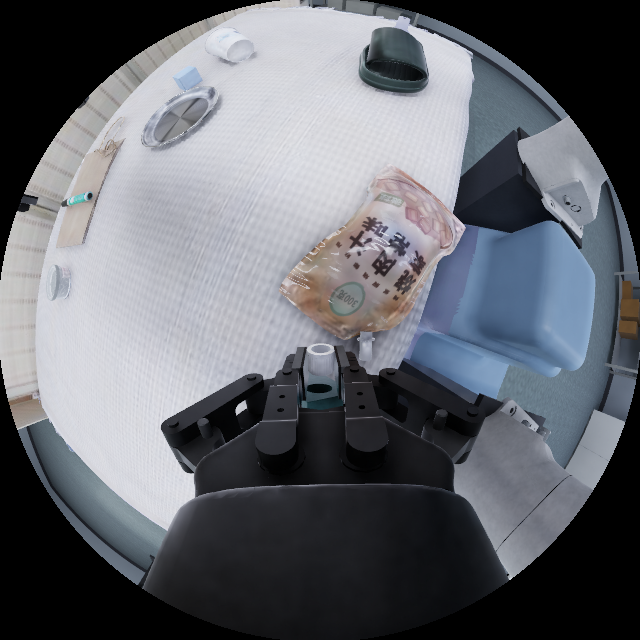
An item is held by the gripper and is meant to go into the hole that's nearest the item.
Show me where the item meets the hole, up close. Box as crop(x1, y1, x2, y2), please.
crop(270, 330, 370, 430)
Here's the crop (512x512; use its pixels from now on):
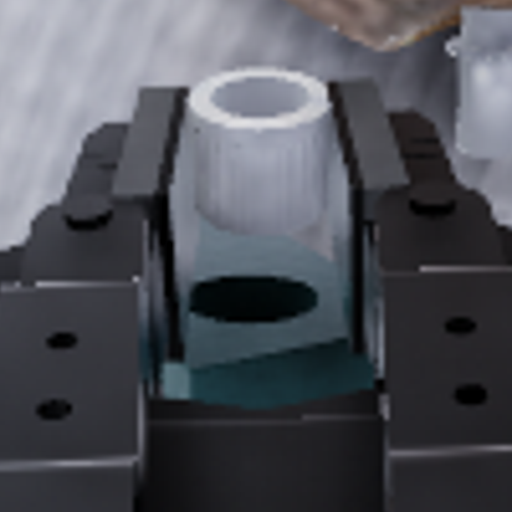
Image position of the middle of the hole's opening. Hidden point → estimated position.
(249, 297)
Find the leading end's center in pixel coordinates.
(261, 204)
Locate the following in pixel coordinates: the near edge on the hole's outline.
(249, 323)
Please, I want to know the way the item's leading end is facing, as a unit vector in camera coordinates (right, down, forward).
[0.01, 0.96, 0.29]
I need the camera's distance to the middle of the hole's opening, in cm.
16.4 cm
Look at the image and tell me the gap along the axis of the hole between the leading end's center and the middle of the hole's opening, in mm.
14 mm
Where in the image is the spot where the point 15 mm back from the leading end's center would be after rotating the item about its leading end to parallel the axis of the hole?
(262, 98)
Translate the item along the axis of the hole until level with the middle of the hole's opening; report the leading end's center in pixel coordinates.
(261, 299)
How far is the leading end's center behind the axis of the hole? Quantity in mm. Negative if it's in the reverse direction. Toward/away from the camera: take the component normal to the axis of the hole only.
-1
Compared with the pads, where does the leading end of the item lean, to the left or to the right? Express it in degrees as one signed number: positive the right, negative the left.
-1.7
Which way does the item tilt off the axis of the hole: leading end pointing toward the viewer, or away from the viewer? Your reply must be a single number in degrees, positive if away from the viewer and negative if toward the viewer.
14.1
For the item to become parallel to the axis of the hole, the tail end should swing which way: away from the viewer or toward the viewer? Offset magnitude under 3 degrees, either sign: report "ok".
away
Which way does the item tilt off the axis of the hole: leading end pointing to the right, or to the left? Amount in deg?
right, 0.9 degrees
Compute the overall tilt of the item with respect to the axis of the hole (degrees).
14.1 degrees
